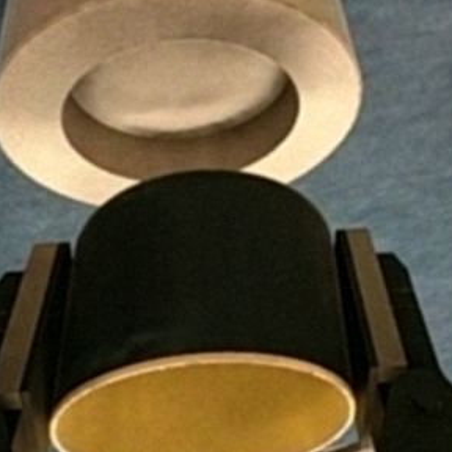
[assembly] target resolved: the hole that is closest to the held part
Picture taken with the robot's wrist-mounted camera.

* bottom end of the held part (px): [206, 234]
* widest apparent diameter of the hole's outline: 240 px
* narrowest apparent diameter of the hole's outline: 143 px
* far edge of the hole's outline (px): [188, 182]
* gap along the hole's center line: 29.9 mm
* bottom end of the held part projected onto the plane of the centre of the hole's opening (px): [198, 128]
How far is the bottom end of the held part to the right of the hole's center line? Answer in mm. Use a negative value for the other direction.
3.6
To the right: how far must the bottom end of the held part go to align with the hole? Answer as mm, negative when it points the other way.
-3.6
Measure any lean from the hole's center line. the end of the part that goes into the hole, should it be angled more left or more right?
left
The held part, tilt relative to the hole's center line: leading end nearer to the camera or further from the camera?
further
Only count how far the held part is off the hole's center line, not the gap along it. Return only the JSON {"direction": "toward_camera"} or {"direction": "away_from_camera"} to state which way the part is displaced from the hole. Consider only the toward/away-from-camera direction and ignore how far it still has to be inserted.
{"direction": "away_from_camera"}
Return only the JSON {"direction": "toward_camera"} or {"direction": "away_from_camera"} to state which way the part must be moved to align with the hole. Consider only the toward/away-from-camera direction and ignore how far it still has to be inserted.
{"direction": "toward_camera"}
